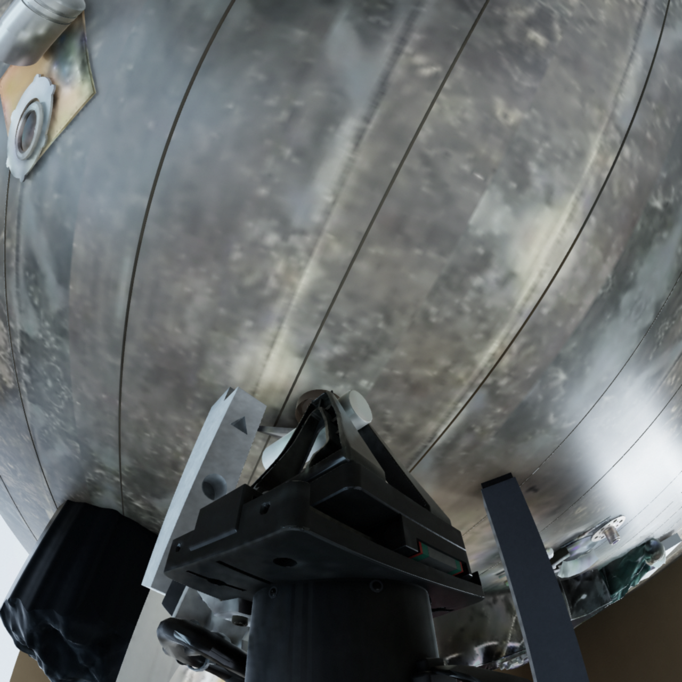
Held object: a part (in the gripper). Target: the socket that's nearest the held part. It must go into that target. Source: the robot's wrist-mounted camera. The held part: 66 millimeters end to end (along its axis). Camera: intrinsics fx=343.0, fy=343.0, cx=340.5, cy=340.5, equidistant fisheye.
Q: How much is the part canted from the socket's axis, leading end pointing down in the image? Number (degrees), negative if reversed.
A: +9
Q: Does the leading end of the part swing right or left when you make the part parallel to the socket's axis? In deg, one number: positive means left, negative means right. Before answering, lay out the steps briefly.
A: Leading end at (274, 461)
50 mm back along its center line: (338, 423)
If it were straight, that would be at (327, 430)
The difference has a component of 13.7 px right
At about 1.69 px/mm, that's 13.7 / 1.69 = 8.1 mm
Its back end leans asin(8.1 / 50) = 9° that way, so its leading end points left
=> -9
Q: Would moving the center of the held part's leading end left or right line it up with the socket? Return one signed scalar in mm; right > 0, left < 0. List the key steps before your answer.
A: Leading end at (274, 461), socket at (214, 486)
Gap along the axis ≈ 78.9 mm
Pushed straight in, it lands at (221, 490)
Its miss has a component of 7.3 px right
Scale that way ≈ 1.25 px/mm
Offset = 7.3 / 1.25 = 5.8 mm
=> -5.8
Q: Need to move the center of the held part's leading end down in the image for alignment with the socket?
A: no
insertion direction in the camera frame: [-0.65, 0.54, 0.54]
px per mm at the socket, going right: 1.3
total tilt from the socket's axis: 13°
